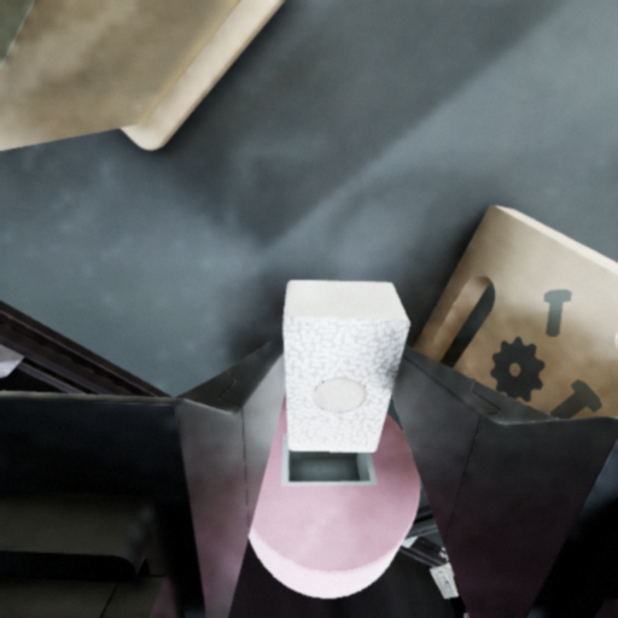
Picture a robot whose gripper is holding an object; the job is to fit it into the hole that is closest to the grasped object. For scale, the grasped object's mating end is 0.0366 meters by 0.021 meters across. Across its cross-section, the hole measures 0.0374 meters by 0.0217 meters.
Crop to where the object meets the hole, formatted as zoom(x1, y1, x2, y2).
zoom(190, 250, 470, 530)
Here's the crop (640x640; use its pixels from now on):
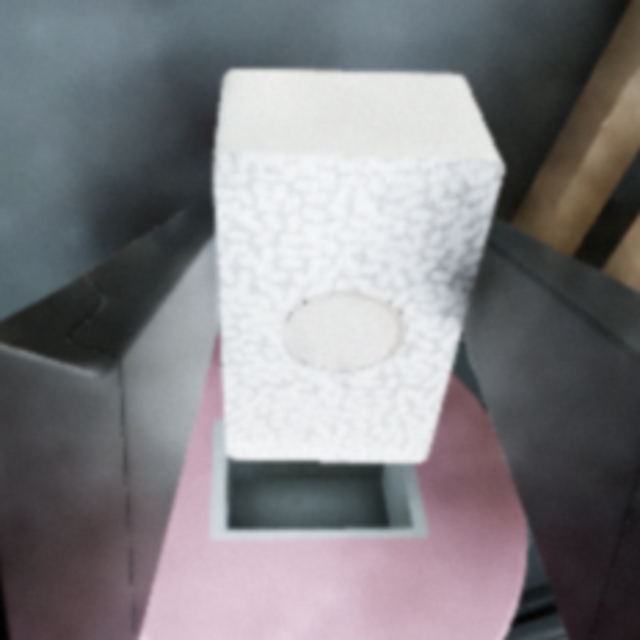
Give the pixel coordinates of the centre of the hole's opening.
(314, 474)
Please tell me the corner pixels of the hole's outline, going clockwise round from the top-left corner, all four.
(226, 426), (395, 425), (413, 528), (222, 530)
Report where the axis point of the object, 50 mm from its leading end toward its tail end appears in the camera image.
(342, 218)
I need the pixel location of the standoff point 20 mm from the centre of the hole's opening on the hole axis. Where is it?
(320, 419)
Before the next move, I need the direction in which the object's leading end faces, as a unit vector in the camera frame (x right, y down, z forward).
[-0.02, 0.81, 0.58]
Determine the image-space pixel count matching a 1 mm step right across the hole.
4.9
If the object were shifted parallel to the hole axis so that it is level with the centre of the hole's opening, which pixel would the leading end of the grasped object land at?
(316, 463)
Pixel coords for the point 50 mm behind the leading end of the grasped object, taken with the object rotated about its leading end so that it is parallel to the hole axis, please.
(344, 219)
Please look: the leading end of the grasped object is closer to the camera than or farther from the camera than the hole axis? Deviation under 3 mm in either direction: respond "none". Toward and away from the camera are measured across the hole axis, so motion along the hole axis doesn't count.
none
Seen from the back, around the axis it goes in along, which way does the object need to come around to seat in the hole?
Counterclockwise
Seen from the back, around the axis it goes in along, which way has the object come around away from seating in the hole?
Clockwise
